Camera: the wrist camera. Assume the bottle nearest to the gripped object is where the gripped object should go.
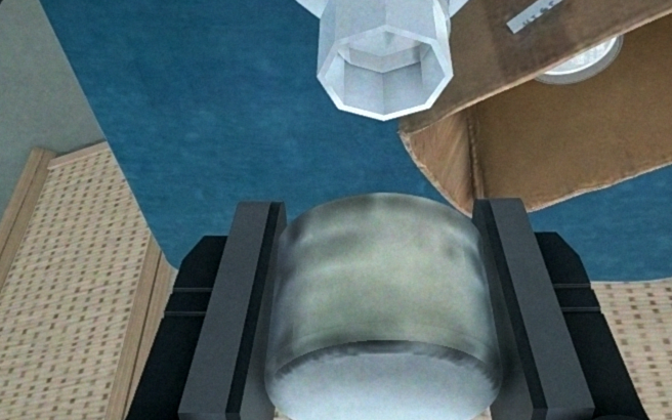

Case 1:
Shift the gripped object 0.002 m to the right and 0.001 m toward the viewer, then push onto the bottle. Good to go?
Not yet. Swing the gripped object's tail end 5° away from the viewer, pivoting on its leading end. Then make that move, and guide it straight on.
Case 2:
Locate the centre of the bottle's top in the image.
(385, 76)
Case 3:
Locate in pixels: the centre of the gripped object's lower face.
(379, 257)
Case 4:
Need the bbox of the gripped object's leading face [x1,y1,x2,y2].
[275, 191, 483, 309]
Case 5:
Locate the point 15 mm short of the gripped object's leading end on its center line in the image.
(382, 351)
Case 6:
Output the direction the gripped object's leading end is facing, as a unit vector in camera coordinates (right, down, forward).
[-0.01, -0.68, 0.74]
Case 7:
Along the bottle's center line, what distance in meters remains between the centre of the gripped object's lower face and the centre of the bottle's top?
0.038 m
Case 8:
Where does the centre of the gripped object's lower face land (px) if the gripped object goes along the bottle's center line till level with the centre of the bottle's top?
(374, 82)
